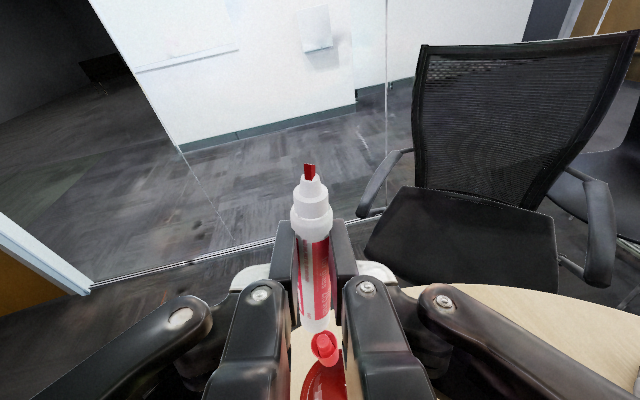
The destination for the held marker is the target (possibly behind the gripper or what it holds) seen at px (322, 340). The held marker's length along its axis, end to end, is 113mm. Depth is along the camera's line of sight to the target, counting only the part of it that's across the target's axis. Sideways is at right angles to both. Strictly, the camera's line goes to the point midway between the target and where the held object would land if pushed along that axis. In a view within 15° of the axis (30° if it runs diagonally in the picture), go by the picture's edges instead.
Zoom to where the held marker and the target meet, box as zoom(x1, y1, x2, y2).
zoom(260, 270, 360, 370)
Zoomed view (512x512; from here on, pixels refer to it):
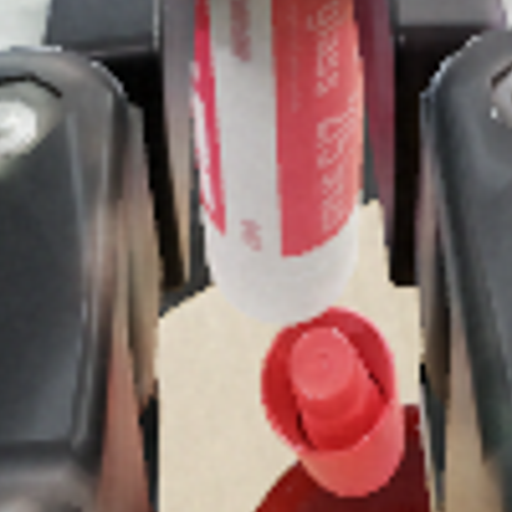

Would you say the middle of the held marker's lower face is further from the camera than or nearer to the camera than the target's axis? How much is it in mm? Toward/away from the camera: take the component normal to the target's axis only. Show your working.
Lower end at (282, 249), target at (320, 361)
Gap along the axis ≈ 25.5 mm
Pushed straight on, it lands at (319, 338)
Its miss has a component of 21.8 px further from the camera
Scale that way ≈ 7.72 px/mm
Offset = 21.8 / 7.72 = 2.8 mm
Answer: 2.8 mm further

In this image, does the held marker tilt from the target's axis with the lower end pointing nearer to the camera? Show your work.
Lower end at (282, 249)
30 mm back along its center line: (277, 118)
If it were straight, that would be at (229, 120)
The difference has a component of 17.9 px nearer to the camera
At about 8.32 px/mm, that's 17.9 / 8.32 = 2.2 mm
Its top leans asin(2.2 / 30) = 4° that way, so its lower end points further from the camera
Answer: No

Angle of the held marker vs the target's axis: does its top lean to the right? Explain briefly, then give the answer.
Lower end at (282, 249)
30 mm back along its center line: (277, 118)
If it were straight, that would be at (229, 120)
The difference has a component of 45.3 px to the right
At about 9.56 px/mm, that's 45.3 / 9.56 = 4.7 mm
Its top leans asin(4.7 / 30) = 9° that way, so its lower end points to the left
Answer: Yes
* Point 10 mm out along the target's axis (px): (307, 329)
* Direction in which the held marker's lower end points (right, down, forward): [0.01, 0.77, 0.64]
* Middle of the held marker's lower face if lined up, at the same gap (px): (283, 274)
